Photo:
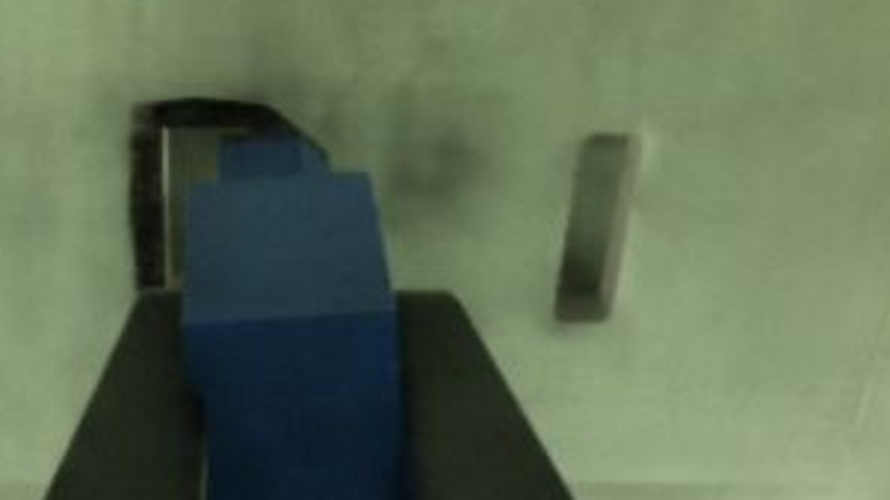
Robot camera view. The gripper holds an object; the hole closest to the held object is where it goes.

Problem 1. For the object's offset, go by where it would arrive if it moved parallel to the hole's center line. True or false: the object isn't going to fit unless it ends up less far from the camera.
False
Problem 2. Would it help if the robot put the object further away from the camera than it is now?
Yes
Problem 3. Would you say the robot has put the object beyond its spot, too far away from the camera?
No
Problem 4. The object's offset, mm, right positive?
3.9 mm
